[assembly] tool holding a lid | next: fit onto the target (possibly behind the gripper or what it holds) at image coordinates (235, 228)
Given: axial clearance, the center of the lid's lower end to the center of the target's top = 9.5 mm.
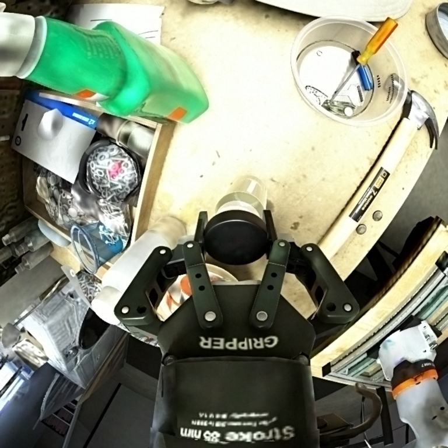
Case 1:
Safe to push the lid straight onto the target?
No. Tilt the lid's rear end 12° left and 13° towards the camera, pivoting on its leading end. Move the lid 2.2 mm left. Then guide it straight on.
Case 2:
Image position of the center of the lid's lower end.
x=236, y=234
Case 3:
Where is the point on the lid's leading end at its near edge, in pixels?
x=246, y=210
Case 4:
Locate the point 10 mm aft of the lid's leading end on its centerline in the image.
x=236, y=243
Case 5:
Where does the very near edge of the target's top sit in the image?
x=243, y=206
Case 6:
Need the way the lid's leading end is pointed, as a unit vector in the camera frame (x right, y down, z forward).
[0.06, -0.66, 0.75]
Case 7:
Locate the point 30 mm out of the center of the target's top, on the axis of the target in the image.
x=228, y=247
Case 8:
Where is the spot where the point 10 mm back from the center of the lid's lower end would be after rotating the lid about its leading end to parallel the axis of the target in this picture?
x=234, y=240
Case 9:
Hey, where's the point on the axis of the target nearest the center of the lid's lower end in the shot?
x=233, y=233
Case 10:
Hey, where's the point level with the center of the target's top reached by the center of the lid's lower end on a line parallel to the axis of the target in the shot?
x=238, y=229
